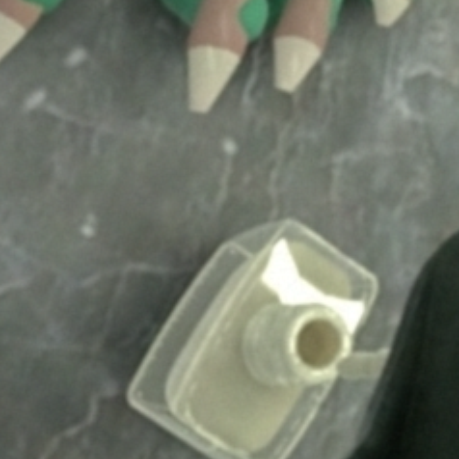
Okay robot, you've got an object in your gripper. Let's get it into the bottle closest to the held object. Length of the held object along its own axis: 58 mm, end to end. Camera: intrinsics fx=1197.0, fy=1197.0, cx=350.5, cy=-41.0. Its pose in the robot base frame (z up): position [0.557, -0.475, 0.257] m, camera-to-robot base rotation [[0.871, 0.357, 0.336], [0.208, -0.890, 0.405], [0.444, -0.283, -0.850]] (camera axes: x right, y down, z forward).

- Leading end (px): (341, 365)
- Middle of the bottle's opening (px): (318, 343)
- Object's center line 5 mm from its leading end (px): (360, 365)
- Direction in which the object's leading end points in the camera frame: [-0.51, 0.29, 0.81]
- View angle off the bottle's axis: 25°
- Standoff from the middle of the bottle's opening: 7.2 mm
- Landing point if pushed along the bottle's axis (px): (319, 365)
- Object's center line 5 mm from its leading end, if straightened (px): (358, 366)

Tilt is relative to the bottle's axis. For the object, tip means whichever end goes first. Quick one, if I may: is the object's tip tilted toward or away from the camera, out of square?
Toward

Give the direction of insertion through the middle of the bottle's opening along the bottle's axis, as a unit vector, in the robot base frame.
[0.00, 0.00, -1.00]

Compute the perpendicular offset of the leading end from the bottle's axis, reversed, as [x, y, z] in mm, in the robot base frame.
[-0.9, 2.9, 0.0]

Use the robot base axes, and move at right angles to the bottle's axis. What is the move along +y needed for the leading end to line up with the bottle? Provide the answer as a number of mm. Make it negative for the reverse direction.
2.9

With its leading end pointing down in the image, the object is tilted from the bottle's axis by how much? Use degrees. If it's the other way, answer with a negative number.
1

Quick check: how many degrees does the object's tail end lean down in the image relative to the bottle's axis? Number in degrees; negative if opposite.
-1
